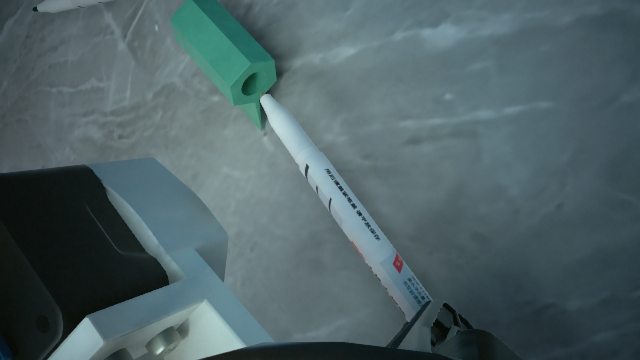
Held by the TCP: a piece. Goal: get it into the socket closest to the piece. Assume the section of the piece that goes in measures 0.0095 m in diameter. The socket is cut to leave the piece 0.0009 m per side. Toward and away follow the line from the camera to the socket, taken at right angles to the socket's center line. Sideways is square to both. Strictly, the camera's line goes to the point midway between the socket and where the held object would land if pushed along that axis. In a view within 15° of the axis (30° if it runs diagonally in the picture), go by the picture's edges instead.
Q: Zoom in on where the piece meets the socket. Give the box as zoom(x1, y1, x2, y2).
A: zoom(230, 40, 360, 170)
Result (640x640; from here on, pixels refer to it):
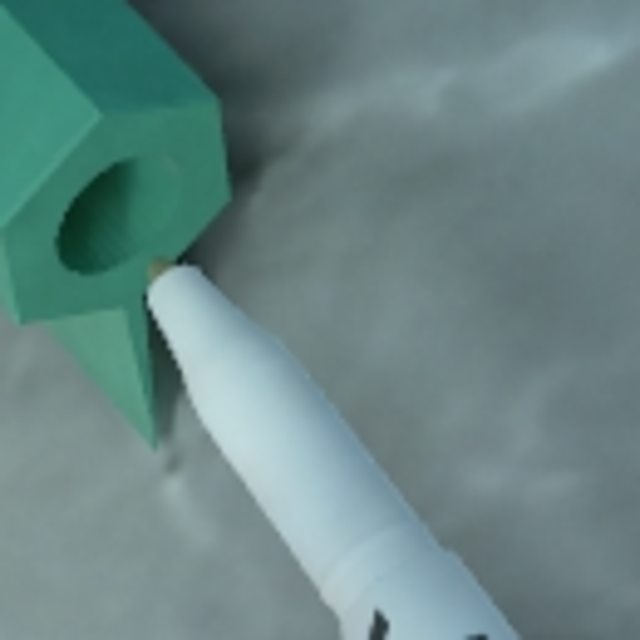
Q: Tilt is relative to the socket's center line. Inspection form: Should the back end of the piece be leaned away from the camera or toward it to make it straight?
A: The back end should be leaned 5° toward the camera.
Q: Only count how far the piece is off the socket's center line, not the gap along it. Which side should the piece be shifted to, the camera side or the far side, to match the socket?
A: The far side, 2.7 mm.
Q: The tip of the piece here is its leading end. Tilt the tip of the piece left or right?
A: Left
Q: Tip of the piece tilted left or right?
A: Right
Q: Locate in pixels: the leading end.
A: (154, 261)
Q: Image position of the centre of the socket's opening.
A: (118, 214)
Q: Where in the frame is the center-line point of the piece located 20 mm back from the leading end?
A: (303, 464)
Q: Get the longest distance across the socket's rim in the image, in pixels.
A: 151 px
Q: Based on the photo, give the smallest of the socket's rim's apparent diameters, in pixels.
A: 86 px
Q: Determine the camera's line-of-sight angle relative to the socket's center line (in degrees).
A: 56 deg
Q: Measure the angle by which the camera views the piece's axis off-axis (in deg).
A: 62 deg
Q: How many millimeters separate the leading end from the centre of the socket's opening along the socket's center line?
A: 6.9 mm
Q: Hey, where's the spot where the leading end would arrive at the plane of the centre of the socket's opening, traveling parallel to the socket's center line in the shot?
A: (101, 202)
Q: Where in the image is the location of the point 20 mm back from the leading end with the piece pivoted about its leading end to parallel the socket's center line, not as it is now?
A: (316, 438)
